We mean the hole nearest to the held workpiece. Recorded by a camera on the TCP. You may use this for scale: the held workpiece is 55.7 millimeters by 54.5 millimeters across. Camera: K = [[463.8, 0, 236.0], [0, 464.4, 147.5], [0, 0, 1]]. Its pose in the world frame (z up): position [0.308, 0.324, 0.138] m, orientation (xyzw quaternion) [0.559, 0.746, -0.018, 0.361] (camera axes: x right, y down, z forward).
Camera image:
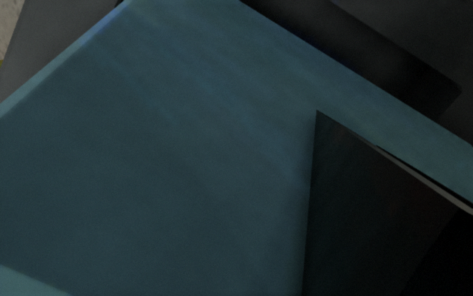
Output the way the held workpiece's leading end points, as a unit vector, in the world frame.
[0.02, -0.51, -0.86]
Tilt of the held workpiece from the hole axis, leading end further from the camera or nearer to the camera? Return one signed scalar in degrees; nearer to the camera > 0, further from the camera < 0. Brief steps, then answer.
Leading end at (242, 183)
20 mm back along its center line: (236, 263)
If it were straight, that would be at (250, 266)
The difference has a component of 4.0 px nearer to the camera
At about 5.06 px/mm, that's 4.0 / 5.06 = 0.8 mm
Its tail end leans asin(0.8 / 20) = 2° that way, so its leading end points further from the camera
So: -2
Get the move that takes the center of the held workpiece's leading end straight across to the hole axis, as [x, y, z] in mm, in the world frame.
[-4.2, -0.6, 0.4]
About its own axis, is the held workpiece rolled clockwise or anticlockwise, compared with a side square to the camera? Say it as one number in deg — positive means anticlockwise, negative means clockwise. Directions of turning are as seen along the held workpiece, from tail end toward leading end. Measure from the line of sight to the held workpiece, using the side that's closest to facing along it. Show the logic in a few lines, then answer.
Across its leading end, its midline runs from (99, 107) to (367, 249)
Square to the camera, that would run from (88, 170) to (399, 196)
So it's rolled about 27° clockwise
So: -27
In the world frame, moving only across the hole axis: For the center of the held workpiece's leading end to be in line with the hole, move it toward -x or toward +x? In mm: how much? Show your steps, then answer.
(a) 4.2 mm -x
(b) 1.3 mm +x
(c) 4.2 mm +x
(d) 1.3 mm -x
Move to the right ≈ 0.1 mm, along [-0.20, 0.79, -0.59]
Move further from the camera ≈ -4.3 mm, along [0.98, 0.16, -0.12]
x: 0.1 × -0.2 + -4.3 × 0.98 = -4.2 mm
So: a
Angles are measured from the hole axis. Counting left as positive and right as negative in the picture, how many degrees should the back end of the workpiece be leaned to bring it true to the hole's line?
-6°
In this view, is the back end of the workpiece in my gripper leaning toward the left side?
Yes
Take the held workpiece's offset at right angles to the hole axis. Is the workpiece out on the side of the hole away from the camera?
Yes
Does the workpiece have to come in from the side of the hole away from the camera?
Yes
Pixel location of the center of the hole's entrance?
(239, 139)
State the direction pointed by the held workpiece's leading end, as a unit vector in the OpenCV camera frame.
[0.06, -0.50, 0.86]
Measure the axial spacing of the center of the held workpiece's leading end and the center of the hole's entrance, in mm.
8.0
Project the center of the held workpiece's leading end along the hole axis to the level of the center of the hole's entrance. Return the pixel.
(240, 158)
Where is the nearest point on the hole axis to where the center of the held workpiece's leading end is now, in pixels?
(241, 163)
